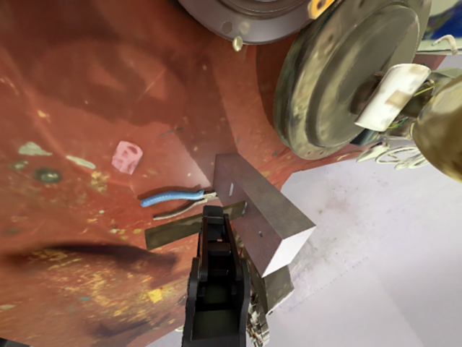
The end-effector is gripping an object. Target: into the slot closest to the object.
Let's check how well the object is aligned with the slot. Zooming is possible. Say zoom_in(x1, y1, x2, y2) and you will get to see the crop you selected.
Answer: zoom_in(180, 170, 280, 270)
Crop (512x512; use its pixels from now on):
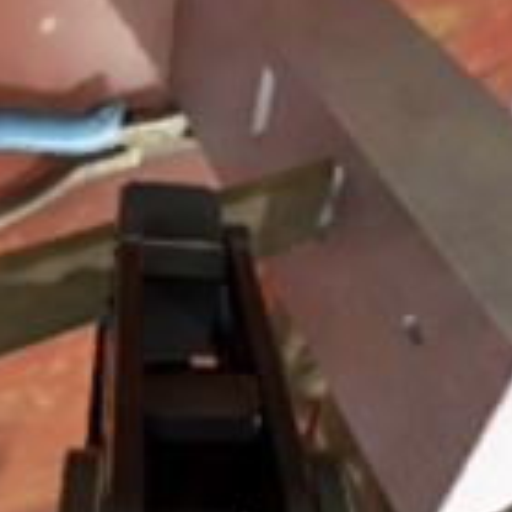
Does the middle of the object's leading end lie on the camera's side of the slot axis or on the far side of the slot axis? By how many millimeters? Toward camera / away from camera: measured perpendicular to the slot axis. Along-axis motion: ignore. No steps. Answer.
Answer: 3.5 mm to the camera's side
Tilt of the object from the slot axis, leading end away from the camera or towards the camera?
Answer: away
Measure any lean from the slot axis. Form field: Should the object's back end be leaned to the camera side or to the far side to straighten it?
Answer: The back end should be leaned 7° to the far side.
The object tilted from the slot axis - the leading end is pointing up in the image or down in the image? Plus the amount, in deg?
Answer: 3° up
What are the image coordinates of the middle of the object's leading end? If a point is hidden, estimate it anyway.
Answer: (320, 200)
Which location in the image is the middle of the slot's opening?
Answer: (326, 201)
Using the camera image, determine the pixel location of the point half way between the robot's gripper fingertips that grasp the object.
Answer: (153, 246)
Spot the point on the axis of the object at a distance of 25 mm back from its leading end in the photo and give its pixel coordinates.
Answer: (225, 232)
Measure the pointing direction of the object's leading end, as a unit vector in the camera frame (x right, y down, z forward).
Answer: [0.83, -0.12, 0.55]
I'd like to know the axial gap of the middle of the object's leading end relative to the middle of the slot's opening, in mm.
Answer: 3.1
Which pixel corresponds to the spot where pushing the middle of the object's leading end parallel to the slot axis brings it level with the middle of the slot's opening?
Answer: (332, 197)
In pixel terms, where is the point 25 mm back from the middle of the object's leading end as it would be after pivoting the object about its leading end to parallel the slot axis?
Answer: (218, 226)
